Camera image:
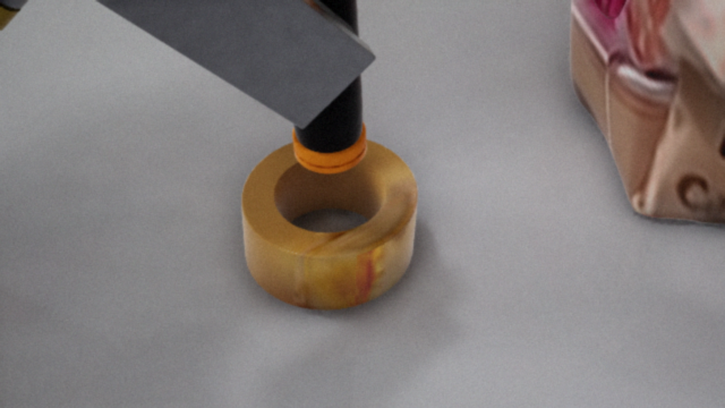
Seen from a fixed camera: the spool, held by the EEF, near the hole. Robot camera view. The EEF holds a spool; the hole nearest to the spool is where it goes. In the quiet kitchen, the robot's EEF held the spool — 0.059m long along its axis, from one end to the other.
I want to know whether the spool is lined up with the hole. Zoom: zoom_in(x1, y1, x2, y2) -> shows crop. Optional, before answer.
zoom_in(210, 30, 440, 260)
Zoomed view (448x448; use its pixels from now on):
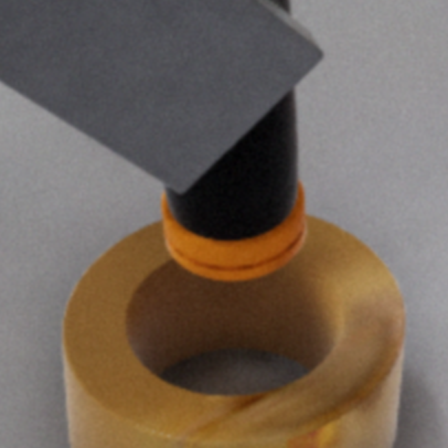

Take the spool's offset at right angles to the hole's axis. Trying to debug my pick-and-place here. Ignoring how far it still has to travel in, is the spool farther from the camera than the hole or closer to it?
Farther

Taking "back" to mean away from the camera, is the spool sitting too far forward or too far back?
too far back

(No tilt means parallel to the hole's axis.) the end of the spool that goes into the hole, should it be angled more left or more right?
left

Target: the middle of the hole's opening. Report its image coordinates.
(234, 316)

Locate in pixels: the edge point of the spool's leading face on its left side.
(165, 236)

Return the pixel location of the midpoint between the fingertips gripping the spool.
(176, 8)

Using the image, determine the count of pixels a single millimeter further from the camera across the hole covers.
5.5

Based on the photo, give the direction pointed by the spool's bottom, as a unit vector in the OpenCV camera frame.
[0.04, 0.68, 0.74]

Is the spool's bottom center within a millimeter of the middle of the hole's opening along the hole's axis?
No

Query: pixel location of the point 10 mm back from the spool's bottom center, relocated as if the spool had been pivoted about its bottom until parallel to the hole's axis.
(235, 172)

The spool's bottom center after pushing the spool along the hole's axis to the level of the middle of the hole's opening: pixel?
(236, 312)

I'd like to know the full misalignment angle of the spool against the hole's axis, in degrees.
3.8°
